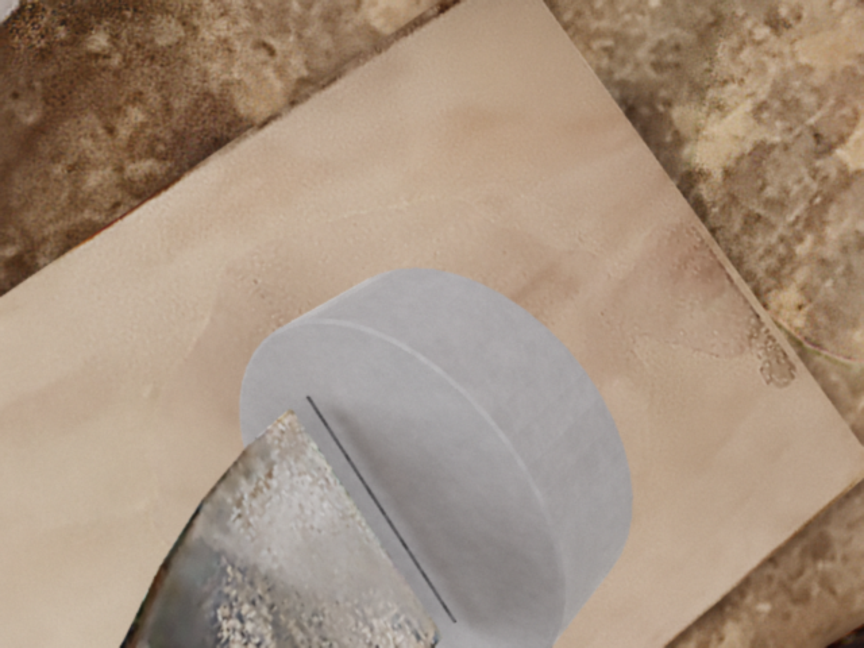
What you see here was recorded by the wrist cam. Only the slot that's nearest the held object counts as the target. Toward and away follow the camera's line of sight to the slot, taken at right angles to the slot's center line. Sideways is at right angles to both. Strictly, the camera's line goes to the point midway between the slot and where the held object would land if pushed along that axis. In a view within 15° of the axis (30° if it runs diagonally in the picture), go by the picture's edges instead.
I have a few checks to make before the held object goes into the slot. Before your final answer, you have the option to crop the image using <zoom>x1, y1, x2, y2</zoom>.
<zoom>120, 238, 530, 648</zoom>
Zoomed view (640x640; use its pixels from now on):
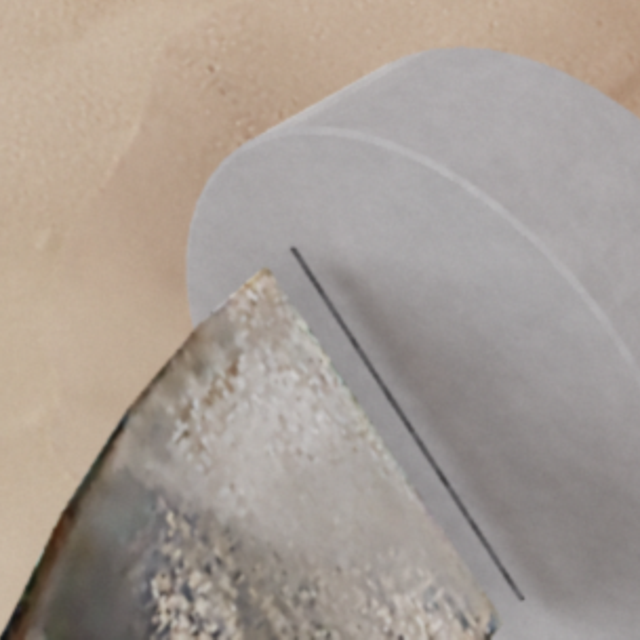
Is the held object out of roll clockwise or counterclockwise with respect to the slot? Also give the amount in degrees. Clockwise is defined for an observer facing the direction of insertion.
0 deg
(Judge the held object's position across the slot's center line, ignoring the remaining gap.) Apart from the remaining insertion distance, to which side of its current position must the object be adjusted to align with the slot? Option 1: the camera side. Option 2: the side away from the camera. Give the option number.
2
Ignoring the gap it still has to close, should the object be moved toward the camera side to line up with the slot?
No
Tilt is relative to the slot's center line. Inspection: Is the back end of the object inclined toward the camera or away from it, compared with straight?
The back end is inclined 15° toward the camera.
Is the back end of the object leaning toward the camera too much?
Yes
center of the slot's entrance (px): (407, 424)
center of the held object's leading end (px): (384, 445)
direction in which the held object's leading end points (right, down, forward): [0.42, -0.30, 0.85]
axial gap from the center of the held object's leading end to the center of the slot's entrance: 8.6 mm
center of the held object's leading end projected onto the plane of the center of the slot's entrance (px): (413, 420)
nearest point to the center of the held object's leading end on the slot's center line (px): (378, 449)
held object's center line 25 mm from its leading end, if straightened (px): (292, 524)
